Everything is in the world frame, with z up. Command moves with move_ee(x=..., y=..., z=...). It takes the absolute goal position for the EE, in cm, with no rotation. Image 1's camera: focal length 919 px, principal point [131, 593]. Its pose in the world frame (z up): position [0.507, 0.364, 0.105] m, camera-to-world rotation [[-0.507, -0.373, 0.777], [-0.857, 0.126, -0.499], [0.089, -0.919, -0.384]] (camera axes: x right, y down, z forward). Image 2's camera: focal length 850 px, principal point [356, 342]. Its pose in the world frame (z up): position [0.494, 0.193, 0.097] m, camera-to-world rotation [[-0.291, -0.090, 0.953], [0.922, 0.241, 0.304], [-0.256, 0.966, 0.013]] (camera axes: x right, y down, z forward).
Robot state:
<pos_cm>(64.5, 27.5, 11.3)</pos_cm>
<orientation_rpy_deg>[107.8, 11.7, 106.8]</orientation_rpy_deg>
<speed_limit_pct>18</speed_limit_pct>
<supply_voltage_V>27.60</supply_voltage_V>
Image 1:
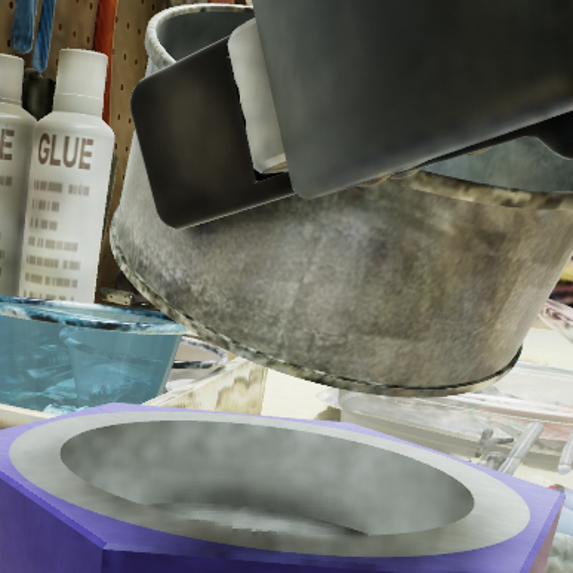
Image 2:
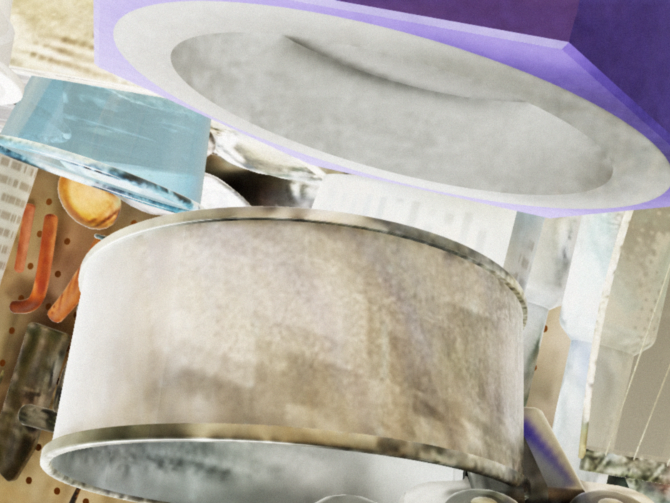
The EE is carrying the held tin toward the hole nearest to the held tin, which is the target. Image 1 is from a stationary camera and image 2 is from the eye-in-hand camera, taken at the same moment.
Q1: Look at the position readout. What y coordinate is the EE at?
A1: 27.5

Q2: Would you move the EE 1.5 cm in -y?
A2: move_ee(x=64.5, y=26.0, z=11.3)
